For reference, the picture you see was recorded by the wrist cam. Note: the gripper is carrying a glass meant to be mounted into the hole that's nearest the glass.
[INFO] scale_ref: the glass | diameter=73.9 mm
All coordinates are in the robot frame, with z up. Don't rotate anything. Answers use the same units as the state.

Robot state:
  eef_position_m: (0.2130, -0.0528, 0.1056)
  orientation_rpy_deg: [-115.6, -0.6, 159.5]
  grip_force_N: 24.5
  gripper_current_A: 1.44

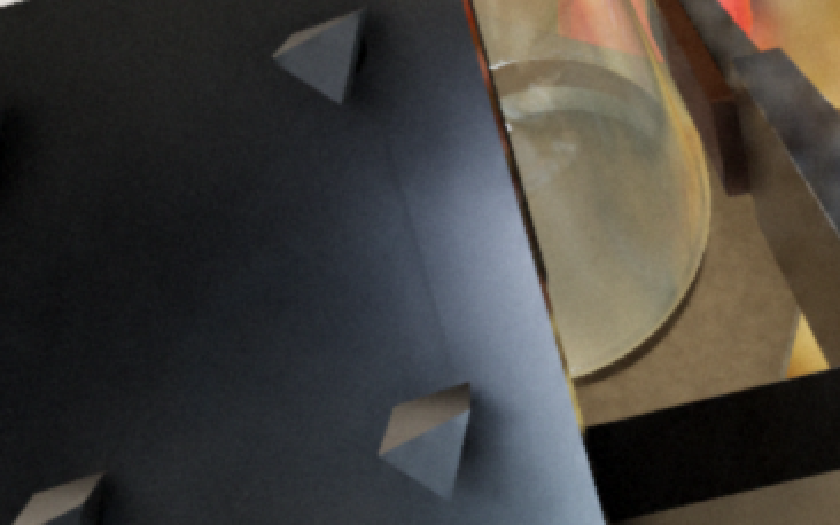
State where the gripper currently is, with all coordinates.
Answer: (0.2130, -0.0528, 0.1056)
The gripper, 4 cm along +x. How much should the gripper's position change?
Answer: (0.0400, 0.0000, 0.0000)
